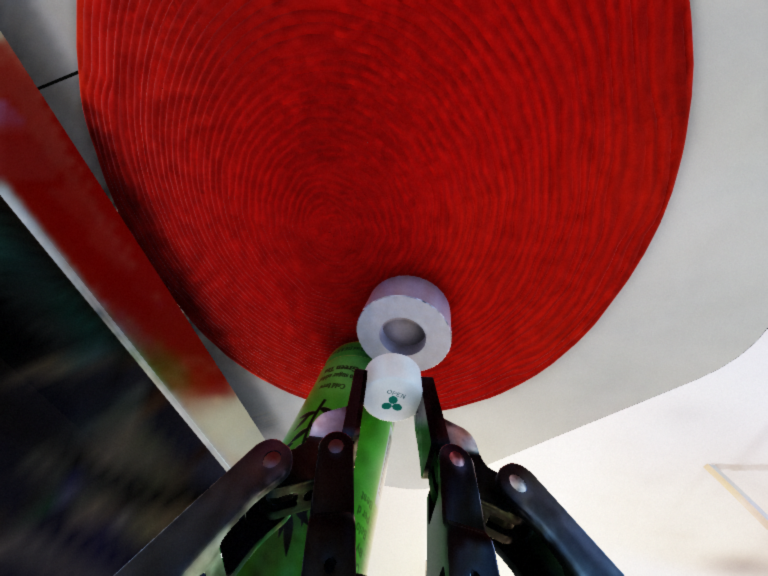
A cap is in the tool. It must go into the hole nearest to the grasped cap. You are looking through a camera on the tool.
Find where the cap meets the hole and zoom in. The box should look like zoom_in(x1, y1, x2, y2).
zoom_in(300, 280, 450, 430)
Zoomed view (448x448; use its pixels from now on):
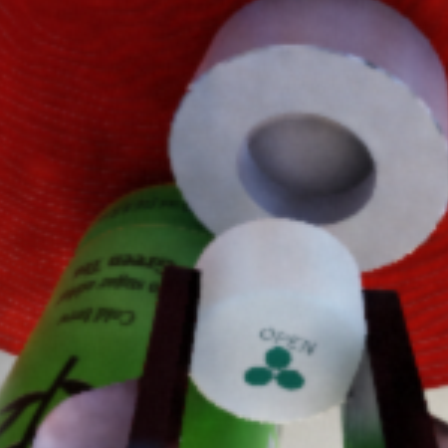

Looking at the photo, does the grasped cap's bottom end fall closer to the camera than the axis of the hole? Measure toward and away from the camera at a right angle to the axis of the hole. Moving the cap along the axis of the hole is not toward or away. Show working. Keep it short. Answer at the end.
Leading end at (276, 282), hole at (305, 171)
Gap along the axis ≈ 34.0 mm
Pushed straight in, it lands at (303, 165)
Its miss has a component of 5.6 px closer to the camera
Scale that way ≈ 3.59 px/mm
Offset = 5.6 / 3.59 = 1.6 mm
So: Yes

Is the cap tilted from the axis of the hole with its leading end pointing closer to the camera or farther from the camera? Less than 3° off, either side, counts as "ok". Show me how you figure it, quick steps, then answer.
Leading end at (276, 282)
10 mm back along its center line: (276, 325)
If it were straight, that would be at (265, 327)
The difference has a component of 3.7 px closer to the camera
At about 4.08 px/mm, that's 3.7 / 4.08 = 0.9 mm
Its tail end leans asin(0.9 / 10) = 5° that way, so its leading end points farther from the camera
So: Farther

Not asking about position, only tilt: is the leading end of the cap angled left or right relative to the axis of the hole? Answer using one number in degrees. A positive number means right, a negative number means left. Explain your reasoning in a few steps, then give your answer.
Leading end at (276, 282)
10 mm back along its center line: (276, 325)
If it were straight, that would be at (265, 327)
The difference has a component of 10.2 px right
At about 6.02 px/mm, that's 10.2 / 6.02 = 1.7 mm
Its tail end leans asin(1.7 / 10) = 10° that way, so its leading end points left
So: -10

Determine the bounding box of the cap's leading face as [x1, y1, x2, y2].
[192, 214, 359, 344]

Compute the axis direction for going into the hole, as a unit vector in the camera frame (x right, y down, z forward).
[0.21, -0.45, 0.87]

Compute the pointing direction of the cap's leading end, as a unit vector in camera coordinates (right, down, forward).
[0.03, -0.40, 0.91]

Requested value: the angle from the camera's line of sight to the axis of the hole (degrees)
39°

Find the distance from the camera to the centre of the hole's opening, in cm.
16.7 cm

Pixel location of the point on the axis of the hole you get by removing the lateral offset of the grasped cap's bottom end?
(278, 289)

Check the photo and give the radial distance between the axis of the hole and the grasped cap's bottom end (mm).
1.7 mm
